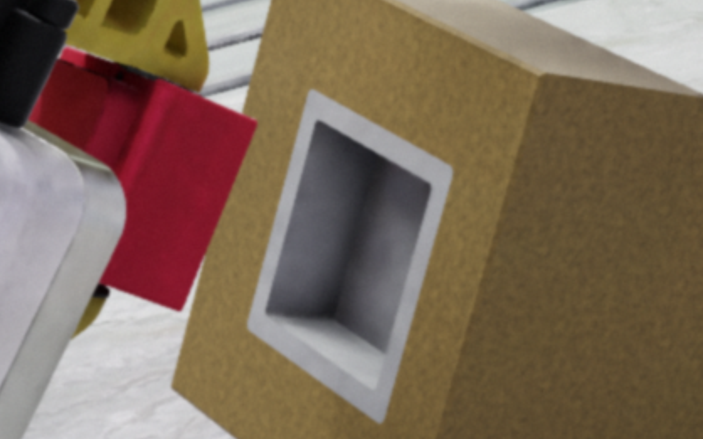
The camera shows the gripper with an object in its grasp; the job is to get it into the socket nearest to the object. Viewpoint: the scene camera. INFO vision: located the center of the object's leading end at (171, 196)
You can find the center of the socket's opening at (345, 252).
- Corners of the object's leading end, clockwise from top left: (160, 85), (259, 121), (181, 313), (87, 266)
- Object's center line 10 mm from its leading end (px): (119, 175)
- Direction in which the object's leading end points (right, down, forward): [0.73, 0.30, 0.61]
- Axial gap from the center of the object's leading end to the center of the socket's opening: 34.7 mm
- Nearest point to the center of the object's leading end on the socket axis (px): (166, 235)
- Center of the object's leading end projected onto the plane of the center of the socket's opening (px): (349, 215)
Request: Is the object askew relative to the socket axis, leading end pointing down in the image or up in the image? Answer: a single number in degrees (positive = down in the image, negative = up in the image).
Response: 13.3
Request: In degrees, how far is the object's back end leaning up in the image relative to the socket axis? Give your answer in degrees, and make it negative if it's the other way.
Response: 13.3
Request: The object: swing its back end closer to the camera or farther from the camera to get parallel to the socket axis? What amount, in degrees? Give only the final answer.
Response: 0.6 degrees farther
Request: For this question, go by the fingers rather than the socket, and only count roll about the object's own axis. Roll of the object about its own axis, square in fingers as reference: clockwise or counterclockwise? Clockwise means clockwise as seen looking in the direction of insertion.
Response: Counterclockwise
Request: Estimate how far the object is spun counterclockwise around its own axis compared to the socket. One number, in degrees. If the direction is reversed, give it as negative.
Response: 6.6
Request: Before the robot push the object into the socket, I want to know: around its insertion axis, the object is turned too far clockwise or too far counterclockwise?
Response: Too far counterclockwise
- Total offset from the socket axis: 6.2 mm
